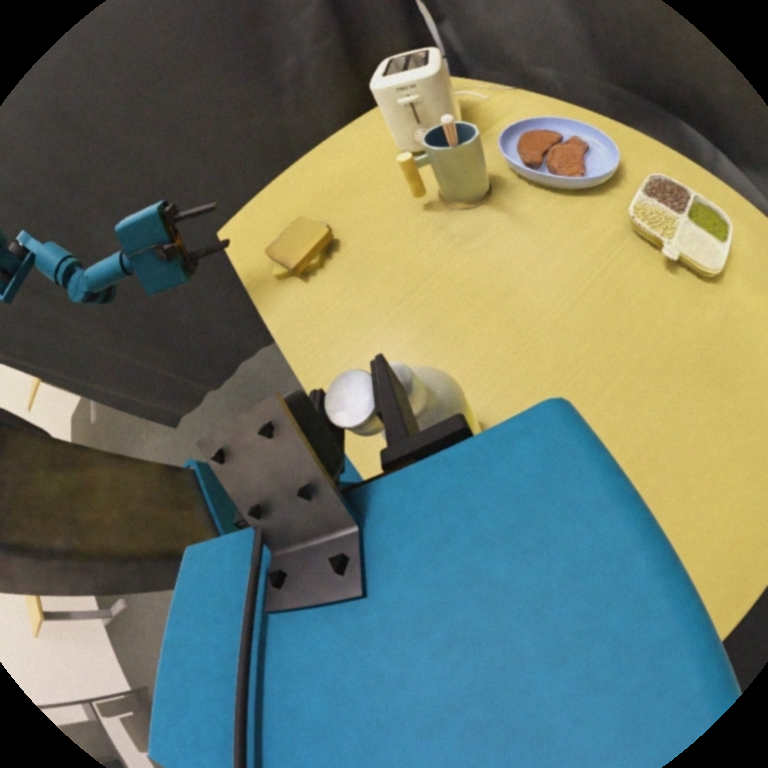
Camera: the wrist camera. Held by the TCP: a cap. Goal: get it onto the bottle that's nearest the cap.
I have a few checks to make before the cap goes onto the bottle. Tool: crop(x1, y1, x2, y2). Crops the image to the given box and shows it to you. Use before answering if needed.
crop(290, 310, 470, 490)
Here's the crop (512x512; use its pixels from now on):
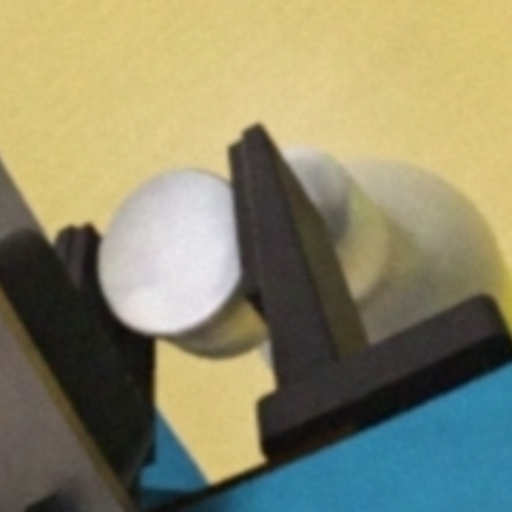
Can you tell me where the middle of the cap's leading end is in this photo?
(226, 284)
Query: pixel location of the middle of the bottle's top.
(288, 213)
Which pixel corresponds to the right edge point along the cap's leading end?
(300, 276)
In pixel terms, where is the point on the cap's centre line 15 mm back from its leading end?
(189, 260)
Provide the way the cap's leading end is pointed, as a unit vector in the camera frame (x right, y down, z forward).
[0.37, 0.33, 0.87]
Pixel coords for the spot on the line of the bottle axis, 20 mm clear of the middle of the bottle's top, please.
(247, 176)
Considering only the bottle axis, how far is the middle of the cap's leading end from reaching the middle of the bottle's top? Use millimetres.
3.6 mm
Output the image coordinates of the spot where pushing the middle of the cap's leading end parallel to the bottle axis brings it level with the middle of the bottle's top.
(234, 288)
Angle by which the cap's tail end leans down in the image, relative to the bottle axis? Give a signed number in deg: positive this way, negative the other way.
-1
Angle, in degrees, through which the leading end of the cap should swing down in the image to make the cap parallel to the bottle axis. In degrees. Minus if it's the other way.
-1
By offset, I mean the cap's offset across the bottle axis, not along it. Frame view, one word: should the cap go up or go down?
up
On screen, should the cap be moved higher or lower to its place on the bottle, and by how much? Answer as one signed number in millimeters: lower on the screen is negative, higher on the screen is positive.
+13.5 mm
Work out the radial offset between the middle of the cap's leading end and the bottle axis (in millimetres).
17.3 mm
